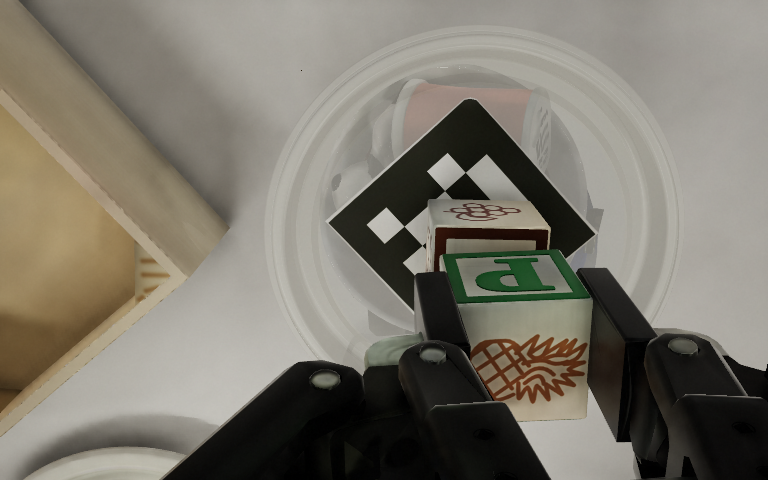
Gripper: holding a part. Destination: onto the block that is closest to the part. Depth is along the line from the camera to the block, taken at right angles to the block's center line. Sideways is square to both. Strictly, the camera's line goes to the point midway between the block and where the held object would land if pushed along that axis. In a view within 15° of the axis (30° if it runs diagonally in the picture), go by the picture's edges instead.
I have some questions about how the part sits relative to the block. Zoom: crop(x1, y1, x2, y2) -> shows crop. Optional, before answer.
crop(350, 160, 640, 450)
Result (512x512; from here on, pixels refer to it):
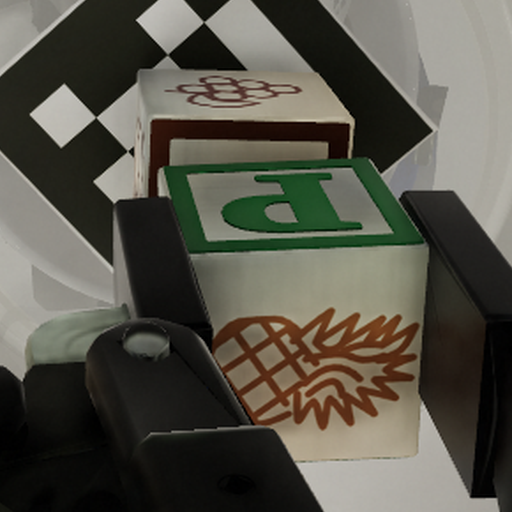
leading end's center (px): [262, 257]
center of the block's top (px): [245, 215]
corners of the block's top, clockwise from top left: [145, 113], [357, 118], [340, 313], [138, 308]
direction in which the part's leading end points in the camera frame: [-0.02, -0.34, 0.94]
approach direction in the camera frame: [0.01, -0.28, 0.96]
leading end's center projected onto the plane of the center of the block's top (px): [258, 245]
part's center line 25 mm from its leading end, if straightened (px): [290, 330]
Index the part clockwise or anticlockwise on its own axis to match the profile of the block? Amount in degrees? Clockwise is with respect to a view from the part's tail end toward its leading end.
clockwise, 3 deg
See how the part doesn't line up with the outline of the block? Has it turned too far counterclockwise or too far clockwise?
counterclockwise
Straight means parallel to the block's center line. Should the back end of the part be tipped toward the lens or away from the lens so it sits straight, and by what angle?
Toward the lens, 4°
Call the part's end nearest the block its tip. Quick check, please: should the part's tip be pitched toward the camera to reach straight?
No
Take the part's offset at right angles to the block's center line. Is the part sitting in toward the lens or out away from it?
out
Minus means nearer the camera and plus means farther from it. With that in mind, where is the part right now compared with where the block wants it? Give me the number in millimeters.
+5.0 mm
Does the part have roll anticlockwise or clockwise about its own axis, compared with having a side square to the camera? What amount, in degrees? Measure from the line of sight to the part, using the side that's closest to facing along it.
clockwise, 20 deg
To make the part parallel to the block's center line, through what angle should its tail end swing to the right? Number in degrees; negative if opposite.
0
